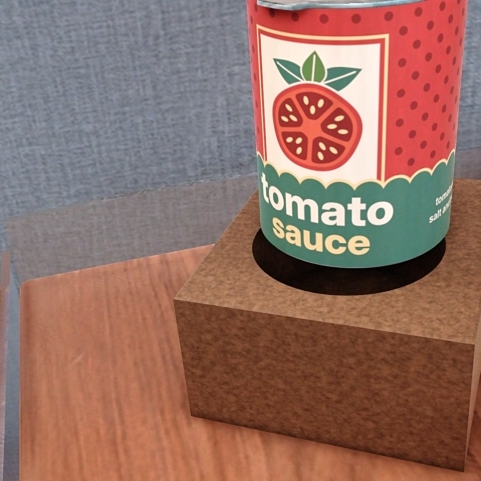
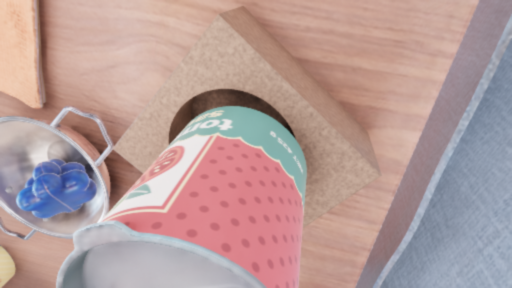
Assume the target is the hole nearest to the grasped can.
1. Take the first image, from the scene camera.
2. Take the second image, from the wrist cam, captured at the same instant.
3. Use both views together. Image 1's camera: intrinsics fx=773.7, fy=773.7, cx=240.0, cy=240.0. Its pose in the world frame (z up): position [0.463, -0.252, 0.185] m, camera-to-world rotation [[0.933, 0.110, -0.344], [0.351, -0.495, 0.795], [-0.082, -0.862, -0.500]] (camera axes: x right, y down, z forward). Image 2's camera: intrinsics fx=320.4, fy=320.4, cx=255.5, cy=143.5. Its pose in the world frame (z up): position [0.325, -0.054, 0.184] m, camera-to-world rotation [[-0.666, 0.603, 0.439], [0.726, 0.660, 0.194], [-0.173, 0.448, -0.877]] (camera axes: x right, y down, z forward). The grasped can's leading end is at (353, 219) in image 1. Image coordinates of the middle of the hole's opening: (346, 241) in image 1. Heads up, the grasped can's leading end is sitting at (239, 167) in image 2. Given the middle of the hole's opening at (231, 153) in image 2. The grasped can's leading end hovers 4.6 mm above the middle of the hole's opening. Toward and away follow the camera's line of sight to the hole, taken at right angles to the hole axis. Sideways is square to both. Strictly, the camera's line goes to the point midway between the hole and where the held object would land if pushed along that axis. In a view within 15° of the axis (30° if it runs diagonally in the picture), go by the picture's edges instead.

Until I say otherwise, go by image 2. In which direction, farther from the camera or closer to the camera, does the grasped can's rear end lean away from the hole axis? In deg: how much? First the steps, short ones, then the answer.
Leading end at (239, 167)
50 mm back along its center line: (207, 242)
If it were straight, that would be at (208, 241)
The difference has a component of 1.7 px farther from the camera
At about 2.05 px/mm, that's 1.7 / 2.05 = 0.8 mm
Its rear end leans asin(0.8 / 50) = 1° that way, so its leading end points closer to the camera
=> farther, 1 degree
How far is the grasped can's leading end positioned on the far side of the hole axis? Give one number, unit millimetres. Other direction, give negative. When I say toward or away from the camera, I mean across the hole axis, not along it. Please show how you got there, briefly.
Image 2: leading end at (239, 167), hole at (231, 153)
Image 1: leading end at (353, 219), hole at (346, 241)
Let g be the gap along the axis, d the offset away from image 2's camera, and s the offset to the right in image 2
s ≈ 6.6 mm
In image 2 it looks 4.6 mm out along the axis: 0.53 g + 0.85 d - 0.03 s = 4.6
In image 1 it looks 7.5 mm out along the axis: 0.86 g + 0.05 d + 0.51 s = 7.5
Solving: g = 4.6 mm, d = 2.7 mm
=> 2.7
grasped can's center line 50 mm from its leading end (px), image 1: (354, 79)
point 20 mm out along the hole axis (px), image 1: (346, 188)
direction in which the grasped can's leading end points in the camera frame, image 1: [0.07, 0.86, 0.50]
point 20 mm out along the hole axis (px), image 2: (220, 174)
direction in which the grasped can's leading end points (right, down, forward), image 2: [0.18, -0.46, 0.87]
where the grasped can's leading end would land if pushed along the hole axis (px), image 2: (241, 163)
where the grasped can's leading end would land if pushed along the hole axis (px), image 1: (353, 231)
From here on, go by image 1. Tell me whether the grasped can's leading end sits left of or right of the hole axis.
right
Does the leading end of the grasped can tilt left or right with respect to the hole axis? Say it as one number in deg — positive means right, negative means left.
-1
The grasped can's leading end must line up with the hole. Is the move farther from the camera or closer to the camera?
closer
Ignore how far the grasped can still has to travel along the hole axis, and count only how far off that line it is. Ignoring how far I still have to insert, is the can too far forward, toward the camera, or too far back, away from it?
It's too far back.
